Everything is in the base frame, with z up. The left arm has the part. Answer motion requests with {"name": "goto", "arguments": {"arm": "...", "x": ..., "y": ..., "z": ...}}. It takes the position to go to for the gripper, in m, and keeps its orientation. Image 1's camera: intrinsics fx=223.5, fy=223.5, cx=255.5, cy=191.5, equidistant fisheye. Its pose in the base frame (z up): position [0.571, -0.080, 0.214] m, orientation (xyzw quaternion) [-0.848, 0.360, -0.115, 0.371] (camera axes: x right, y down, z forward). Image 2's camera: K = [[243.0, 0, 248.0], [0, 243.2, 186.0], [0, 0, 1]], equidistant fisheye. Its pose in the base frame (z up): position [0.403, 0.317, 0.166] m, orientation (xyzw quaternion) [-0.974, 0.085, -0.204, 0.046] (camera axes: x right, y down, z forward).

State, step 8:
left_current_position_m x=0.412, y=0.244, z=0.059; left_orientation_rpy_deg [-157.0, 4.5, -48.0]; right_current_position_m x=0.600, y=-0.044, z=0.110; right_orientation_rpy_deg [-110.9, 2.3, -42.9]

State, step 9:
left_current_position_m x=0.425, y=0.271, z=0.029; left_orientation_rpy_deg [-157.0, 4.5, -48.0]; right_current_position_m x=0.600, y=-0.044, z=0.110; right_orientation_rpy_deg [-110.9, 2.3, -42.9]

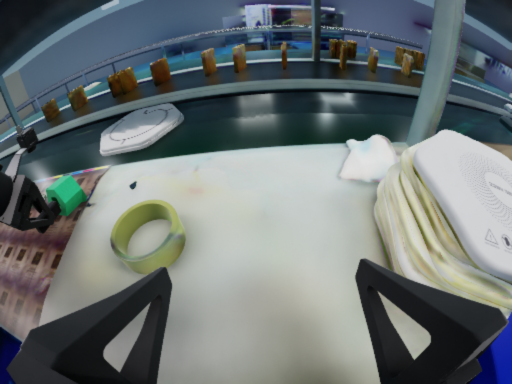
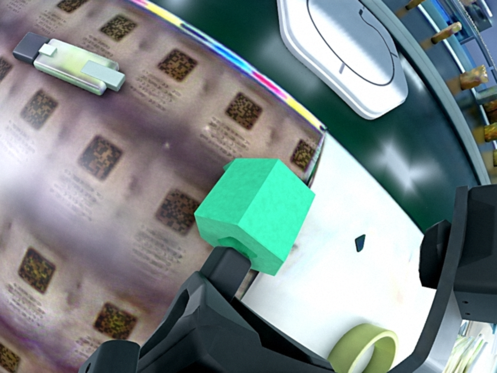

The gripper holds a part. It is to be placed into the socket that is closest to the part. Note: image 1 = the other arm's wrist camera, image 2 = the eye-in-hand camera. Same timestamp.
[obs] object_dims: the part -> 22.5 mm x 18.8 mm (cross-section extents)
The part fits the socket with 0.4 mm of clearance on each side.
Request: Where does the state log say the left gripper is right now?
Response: x=0.425, y=0.271, z=0.029
